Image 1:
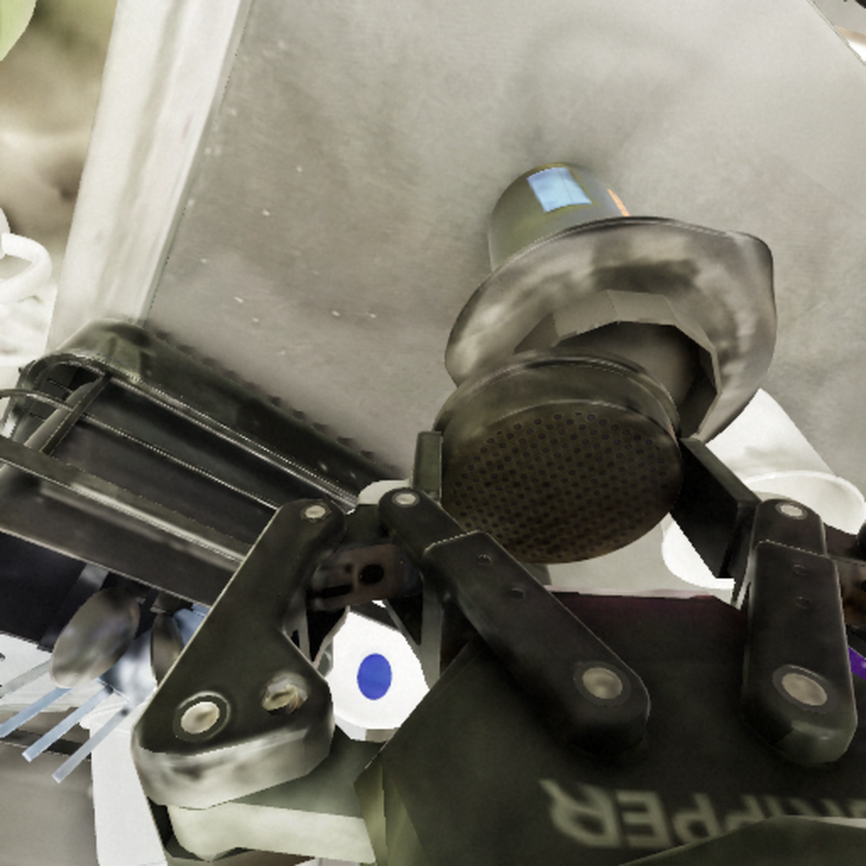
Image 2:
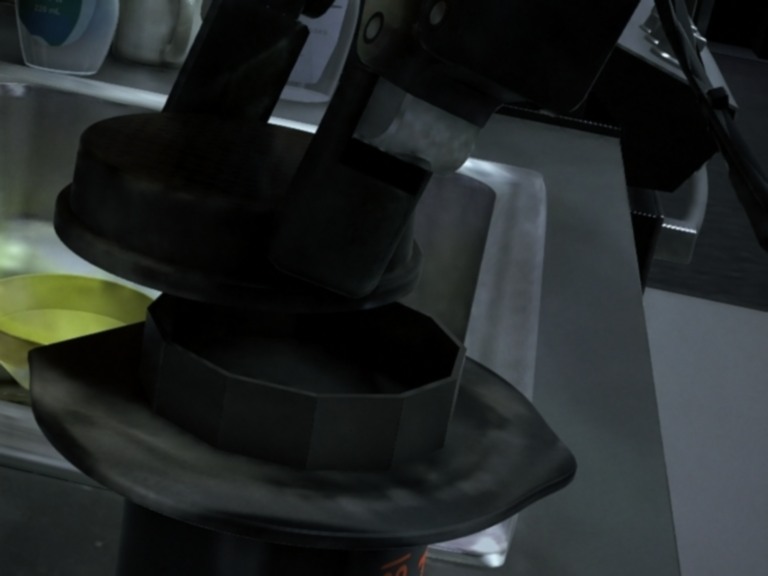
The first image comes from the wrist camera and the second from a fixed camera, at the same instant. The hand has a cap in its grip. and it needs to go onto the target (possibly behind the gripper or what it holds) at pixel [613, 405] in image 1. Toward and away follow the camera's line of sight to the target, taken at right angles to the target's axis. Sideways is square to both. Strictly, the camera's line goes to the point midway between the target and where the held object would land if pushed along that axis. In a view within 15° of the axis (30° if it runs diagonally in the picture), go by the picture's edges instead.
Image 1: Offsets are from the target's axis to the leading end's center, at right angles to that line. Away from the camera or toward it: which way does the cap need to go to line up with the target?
toward

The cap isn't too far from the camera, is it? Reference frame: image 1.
Yes, it is.

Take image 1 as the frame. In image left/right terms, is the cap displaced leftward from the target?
Yes

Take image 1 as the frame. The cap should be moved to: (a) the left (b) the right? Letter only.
b
